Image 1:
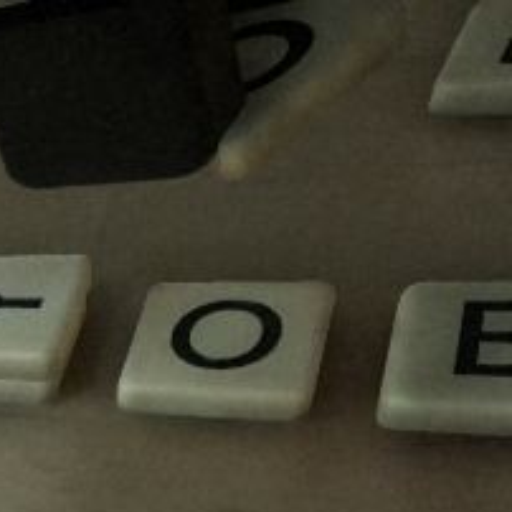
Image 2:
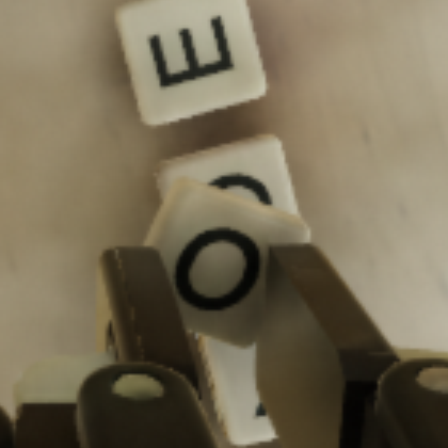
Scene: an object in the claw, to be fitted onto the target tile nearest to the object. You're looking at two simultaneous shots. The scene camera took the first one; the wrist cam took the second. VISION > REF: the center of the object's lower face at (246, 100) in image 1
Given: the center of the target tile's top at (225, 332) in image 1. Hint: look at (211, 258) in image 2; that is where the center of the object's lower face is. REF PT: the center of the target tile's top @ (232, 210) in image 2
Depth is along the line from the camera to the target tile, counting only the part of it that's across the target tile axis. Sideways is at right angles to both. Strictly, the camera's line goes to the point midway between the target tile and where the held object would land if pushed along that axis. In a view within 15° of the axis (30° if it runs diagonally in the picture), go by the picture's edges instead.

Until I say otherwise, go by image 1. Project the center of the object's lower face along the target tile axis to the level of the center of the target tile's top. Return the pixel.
(220, 295)
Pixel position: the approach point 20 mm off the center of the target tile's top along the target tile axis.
(247, 184)
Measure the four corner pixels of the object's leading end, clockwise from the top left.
(101, 154), (249, 24), (421, 35), (243, 185)
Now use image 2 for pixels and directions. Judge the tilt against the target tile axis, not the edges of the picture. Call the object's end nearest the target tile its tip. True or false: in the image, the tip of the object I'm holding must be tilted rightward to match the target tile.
True
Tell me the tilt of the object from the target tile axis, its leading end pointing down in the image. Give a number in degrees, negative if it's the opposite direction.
-14
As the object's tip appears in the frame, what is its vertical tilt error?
Tip tilted up
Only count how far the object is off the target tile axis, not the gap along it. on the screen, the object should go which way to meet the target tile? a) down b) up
b
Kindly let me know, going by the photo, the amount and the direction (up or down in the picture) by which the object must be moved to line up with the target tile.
Up, 3.3 mm
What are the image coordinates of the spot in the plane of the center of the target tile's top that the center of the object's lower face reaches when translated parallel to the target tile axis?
(193, 231)
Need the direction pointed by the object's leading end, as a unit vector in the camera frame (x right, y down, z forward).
[-0.02, -0.38, 0.93]
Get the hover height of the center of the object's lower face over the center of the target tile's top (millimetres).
25.2 mm
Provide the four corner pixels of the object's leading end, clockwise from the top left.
(176, 171), (307, 218), (244, 339), (117, 296)
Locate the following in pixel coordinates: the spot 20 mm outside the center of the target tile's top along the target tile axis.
(250, 228)
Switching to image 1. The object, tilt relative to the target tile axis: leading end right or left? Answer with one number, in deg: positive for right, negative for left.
16
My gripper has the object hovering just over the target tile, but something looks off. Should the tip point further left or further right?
Further left.
